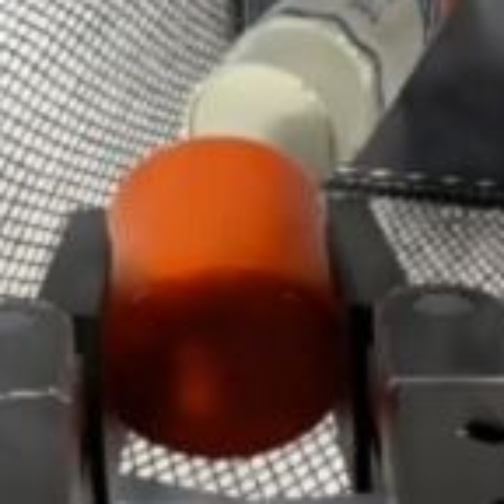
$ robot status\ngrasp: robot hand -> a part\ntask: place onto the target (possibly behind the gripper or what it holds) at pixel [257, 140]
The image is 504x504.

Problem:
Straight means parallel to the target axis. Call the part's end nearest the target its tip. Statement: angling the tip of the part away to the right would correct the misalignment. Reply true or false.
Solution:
true
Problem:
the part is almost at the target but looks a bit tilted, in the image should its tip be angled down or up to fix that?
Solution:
its tip should be angled down.
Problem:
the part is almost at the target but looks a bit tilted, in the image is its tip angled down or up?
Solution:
its tip is angled up.
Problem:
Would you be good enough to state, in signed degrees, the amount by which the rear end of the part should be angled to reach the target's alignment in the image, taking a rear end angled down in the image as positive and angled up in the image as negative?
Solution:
-9.6°
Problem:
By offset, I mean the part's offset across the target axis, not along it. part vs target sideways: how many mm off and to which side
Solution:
5 mm, right
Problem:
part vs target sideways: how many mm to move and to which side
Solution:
5 mm, left
